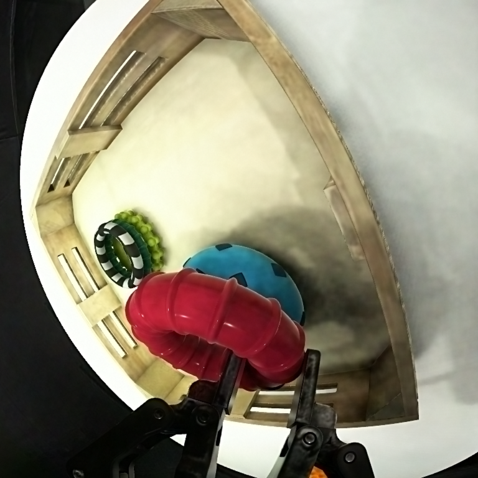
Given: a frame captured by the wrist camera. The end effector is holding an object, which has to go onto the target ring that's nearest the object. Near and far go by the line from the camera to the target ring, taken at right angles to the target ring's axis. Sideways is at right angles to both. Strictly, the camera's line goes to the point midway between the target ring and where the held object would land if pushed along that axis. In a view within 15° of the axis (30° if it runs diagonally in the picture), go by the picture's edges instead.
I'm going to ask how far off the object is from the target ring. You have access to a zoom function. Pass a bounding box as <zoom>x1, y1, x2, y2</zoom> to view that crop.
<zoom>130, 150, 390, 410</zoom>
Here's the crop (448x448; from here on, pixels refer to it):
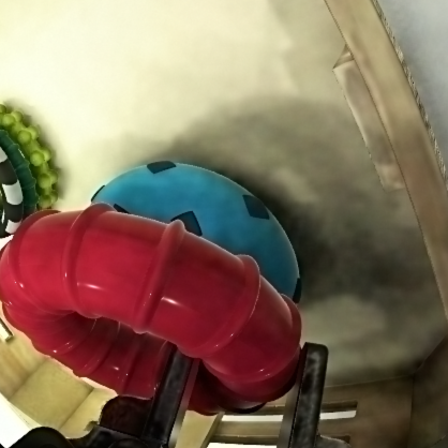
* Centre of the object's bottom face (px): (156, 292)
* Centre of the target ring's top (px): (167, 295)
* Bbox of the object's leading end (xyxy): [39, 202, 286, 351]
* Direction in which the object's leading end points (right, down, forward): [0.28, -0.63, 0.72]
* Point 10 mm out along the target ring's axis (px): (155, 311)
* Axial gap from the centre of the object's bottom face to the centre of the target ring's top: 21.5 mm
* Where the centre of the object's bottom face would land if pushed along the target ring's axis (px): (185, 255)
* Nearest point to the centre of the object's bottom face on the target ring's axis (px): (140, 331)

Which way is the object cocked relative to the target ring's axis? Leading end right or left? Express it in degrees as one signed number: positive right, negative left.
-14.3

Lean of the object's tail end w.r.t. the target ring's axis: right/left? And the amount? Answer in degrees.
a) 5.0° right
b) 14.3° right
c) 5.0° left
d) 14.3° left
b

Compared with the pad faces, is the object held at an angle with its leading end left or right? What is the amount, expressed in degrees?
0.2° right

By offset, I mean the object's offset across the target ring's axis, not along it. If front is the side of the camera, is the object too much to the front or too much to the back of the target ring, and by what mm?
Too much to the front, 23.8 mm.

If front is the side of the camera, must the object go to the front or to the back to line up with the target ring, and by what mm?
To the back, 23.8 mm.

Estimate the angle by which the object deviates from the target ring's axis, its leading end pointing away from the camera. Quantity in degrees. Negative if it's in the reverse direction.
-11.2
